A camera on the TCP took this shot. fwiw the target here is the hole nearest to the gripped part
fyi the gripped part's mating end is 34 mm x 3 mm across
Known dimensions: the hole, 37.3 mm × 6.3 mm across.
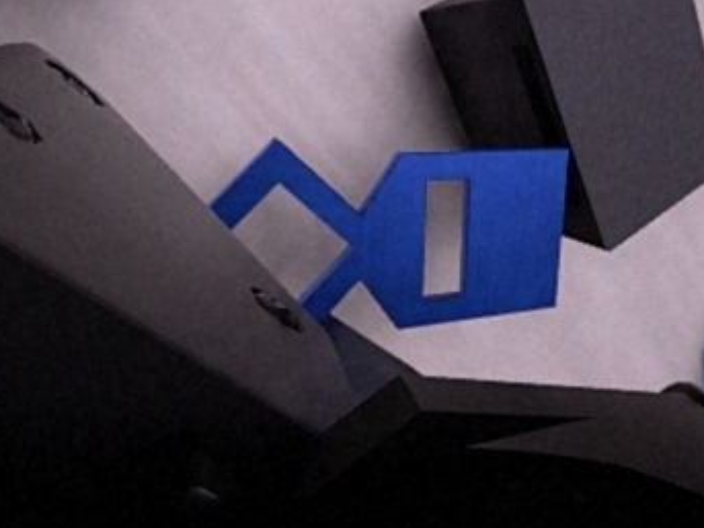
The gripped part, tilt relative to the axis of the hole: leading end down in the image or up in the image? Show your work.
Leading end at (559, 228)
50 mm back along its center line: (313, 249)
If it were straight, that would be at (349, 370)
The difference has a component of 121.5 px up in the image
At about 5.7 px/mm, that's 121.5 / 5.7 = 21.3 mm
Its back end leans asin(21.3 / 50) = 25° that way, so its leading end points down in the image
Answer: Down
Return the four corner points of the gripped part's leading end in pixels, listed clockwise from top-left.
(561, 146), (569, 149), (557, 307), (549, 302)
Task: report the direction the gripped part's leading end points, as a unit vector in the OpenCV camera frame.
[0.91, -0.05, 0.41]
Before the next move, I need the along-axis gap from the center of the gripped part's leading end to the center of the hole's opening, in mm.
9.8 mm
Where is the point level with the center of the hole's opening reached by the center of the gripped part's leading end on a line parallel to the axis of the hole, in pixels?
(593, 205)
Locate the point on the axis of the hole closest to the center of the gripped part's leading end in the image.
(511, 149)
